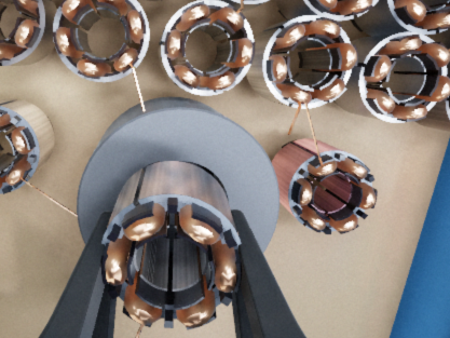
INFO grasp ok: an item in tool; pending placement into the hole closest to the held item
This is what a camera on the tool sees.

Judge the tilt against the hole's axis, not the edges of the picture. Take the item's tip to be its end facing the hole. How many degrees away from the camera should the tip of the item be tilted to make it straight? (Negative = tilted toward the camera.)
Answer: 3°
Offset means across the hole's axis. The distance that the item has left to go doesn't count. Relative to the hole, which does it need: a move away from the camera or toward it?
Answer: away
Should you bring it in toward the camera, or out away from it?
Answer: Out away from it
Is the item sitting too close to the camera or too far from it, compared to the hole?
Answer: Too close
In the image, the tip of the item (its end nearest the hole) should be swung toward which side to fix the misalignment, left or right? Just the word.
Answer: left
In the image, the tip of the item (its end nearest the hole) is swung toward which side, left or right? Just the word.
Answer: right
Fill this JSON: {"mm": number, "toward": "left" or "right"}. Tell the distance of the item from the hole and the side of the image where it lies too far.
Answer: {"mm": 2.3, "toward": "left"}
